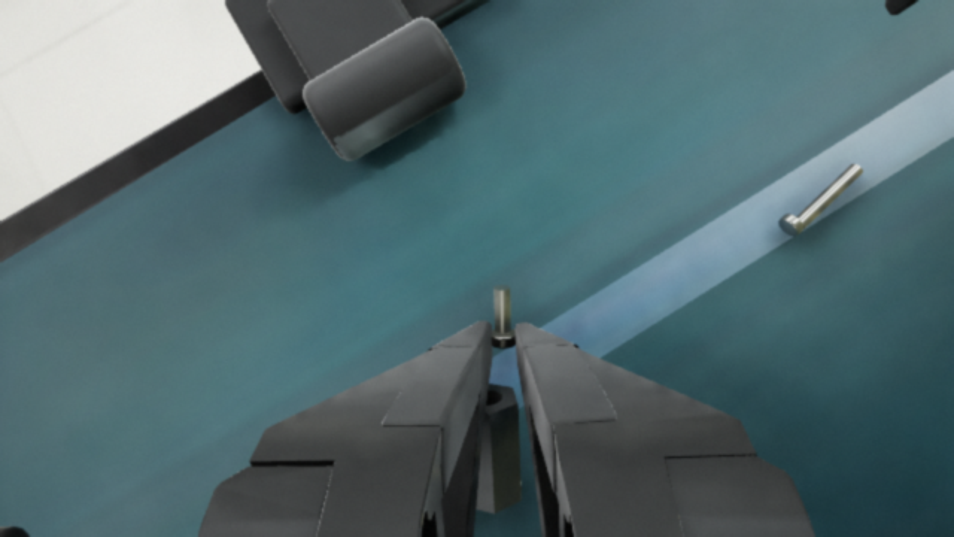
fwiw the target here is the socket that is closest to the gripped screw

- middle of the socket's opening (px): (486, 397)
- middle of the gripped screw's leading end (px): (503, 343)
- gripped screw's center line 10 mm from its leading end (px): (502, 305)
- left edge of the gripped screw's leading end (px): (490, 344)
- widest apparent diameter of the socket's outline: 32 px
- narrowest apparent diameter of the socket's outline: 15 px
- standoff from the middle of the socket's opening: 10 mm
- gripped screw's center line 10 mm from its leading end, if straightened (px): (502, 305)
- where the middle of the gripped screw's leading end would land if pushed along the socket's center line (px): (505, 381)

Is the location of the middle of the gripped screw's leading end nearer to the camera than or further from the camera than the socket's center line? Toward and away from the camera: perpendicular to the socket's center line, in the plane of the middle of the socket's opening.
further
